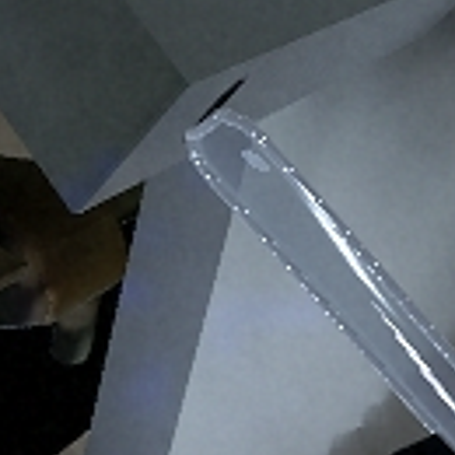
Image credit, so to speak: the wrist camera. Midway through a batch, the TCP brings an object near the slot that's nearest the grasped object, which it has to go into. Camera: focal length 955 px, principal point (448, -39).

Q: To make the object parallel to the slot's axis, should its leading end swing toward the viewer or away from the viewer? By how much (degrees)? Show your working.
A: If it were straight, the object would be seen about 78° from end-on
It's seen about 97° from end-on
Its tail end leans 97 - 78 = 19° away from the viewer, so its leading end points toward the viewer
=> Away, 19°
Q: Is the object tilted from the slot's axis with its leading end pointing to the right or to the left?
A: Left
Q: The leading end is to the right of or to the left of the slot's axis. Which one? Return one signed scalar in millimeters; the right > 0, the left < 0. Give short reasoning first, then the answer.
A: Leading end at (200, 121), slot at (213, 109)
Gap along the axis ≈ 1.4 mm
Pushed straight in, it lands at (192, 111)
Its miss has a component of 17.7 px to the left
Scale that way ≈ 9.4 px/mm
Offset = 17.7 / 9.4 = 1.9 mm
=> -1.9
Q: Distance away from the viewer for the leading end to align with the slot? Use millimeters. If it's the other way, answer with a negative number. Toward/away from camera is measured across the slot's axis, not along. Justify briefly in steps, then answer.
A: Leading end at (200, 121), slot at (213, 109)
Gap along the axis ≈ 1.4 mm
Pushed straight in, it lands at (192, 111)
Its miss has a component of 11.4 px toward the viewer
Scale that way ≈ 1.93 px/mm
Offset = 11.4 / 1.93 = 5.9 mm
=> 5.9
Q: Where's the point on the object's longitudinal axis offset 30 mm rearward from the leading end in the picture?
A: (377, 318)
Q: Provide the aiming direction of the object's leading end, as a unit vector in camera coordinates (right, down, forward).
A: [-0.62, -0.77, -0.16]
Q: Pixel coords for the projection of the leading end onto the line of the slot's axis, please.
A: (221, 119)
